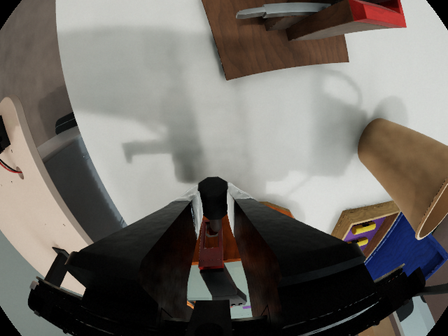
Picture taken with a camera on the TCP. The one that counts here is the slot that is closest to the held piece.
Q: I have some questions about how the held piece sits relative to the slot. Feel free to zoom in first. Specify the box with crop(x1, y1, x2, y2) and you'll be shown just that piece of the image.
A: crop(170, 190, 270, 290)
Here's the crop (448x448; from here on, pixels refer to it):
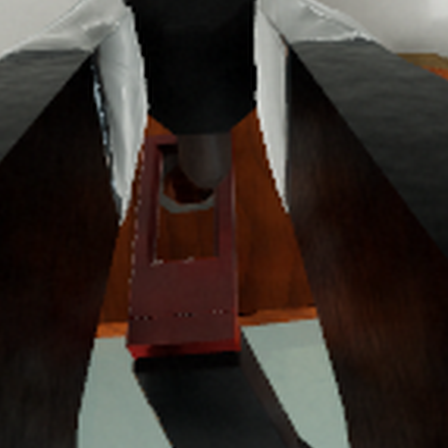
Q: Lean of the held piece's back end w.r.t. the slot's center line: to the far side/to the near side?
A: near side
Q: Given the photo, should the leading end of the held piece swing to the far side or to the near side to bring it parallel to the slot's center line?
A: near side
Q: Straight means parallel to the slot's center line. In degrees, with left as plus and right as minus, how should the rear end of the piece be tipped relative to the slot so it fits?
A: +7°
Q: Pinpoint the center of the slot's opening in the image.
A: [184, 198]
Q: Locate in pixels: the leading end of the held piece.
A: [207, 176]
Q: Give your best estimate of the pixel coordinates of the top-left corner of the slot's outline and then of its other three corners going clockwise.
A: [159, 148], [215, 141], [215, 254], [150, 261]
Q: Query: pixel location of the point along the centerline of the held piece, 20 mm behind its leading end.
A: [200, 98]
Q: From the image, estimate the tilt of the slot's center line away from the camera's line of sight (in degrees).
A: 42
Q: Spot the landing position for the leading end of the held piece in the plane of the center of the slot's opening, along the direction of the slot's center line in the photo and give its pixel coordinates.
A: [213, 192]
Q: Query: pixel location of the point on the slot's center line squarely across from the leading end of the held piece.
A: [179, 183]
